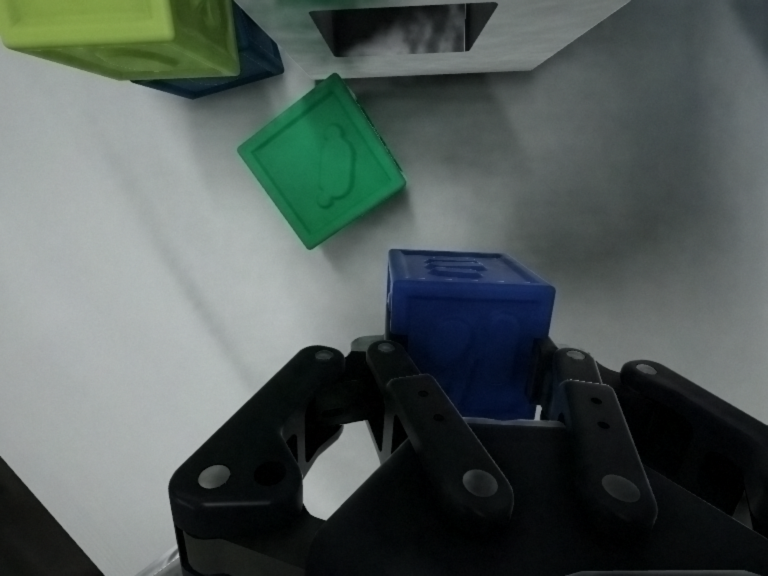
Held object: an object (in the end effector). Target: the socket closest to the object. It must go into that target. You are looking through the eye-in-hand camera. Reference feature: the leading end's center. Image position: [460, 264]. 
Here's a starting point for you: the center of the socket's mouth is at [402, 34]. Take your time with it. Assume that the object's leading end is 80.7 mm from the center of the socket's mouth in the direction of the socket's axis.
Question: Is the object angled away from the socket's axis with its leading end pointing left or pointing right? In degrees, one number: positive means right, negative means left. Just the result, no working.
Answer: 5
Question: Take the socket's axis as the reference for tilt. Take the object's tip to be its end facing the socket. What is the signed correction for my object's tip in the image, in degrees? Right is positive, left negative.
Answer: -5°
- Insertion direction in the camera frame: [-0.03, -0.96, -0.28]
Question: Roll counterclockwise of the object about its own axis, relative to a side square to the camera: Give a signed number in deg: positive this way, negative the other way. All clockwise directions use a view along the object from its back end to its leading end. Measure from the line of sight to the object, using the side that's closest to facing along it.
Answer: -13
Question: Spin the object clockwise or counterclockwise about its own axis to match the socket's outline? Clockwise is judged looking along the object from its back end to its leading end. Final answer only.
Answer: Counterclockwise
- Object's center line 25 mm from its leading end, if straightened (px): [459, 325]
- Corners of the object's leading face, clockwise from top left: [388, 247], [508, 252], [559, 287], [393, 280]
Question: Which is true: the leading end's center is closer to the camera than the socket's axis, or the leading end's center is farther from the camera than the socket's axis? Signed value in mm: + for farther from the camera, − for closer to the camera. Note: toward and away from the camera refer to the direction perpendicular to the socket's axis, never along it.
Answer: -6.5
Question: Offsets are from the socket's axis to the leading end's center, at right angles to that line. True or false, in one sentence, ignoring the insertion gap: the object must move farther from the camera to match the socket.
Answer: True, it must move farther from the camera.
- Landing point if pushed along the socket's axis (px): [465, 24]
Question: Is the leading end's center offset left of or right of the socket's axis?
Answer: Right
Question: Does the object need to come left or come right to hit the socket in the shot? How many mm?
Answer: Left, 21.1 mm
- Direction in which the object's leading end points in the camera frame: [0.05, -0.96, -0.29]
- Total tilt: 5°
